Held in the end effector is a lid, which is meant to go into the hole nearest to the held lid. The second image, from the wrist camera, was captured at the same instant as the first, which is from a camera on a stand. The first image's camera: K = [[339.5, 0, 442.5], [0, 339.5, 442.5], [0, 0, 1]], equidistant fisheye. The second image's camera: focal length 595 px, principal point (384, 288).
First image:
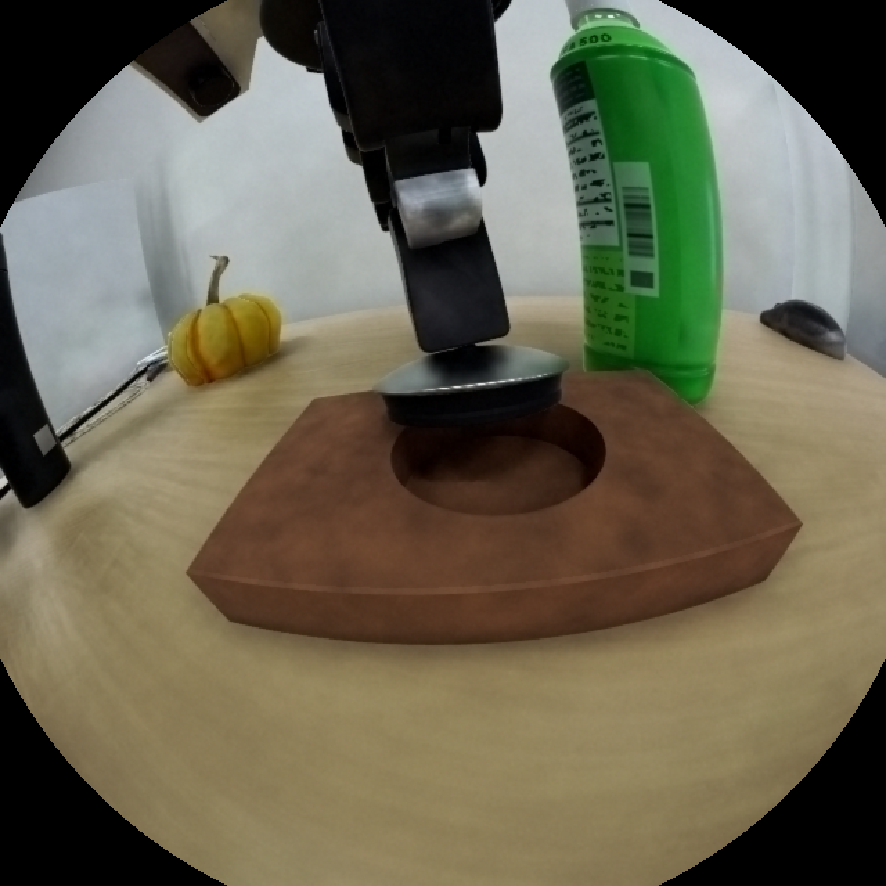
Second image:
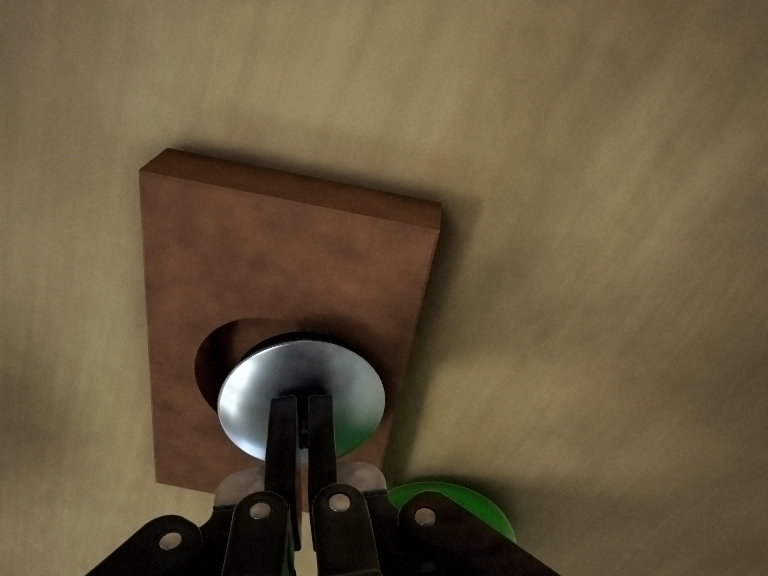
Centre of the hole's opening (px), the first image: (497, 439)
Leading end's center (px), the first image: (474, 402)
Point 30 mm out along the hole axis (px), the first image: (489, 315)
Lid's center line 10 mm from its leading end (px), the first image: (469, 364)
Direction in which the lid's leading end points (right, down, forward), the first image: [0.14, 0.94, 0.31]
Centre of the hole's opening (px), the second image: (272, 383)
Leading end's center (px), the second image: (302, 389)
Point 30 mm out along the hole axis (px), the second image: (244, 451)
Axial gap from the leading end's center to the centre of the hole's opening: 5.4 mm
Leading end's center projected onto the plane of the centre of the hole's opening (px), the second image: (306, 378)
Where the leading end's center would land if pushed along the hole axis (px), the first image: (476, 420)
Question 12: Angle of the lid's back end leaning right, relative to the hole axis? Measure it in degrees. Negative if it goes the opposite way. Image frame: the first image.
-2.4
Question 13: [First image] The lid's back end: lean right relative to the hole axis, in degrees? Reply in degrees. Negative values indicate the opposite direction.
-2.4
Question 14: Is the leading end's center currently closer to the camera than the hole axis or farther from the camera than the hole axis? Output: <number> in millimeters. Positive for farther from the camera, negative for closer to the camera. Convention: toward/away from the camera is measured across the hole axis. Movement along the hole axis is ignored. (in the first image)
10.7
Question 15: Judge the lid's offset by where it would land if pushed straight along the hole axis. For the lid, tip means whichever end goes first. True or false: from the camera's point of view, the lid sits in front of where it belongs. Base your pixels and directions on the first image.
False
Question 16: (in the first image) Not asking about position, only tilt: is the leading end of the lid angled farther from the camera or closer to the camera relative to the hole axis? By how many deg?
13.2° closer
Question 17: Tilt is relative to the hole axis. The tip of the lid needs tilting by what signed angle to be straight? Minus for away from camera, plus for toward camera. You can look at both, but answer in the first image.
-13.2°
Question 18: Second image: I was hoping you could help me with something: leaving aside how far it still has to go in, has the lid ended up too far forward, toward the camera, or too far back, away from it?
forward
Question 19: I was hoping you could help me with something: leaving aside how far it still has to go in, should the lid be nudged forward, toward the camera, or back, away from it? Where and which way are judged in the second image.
back
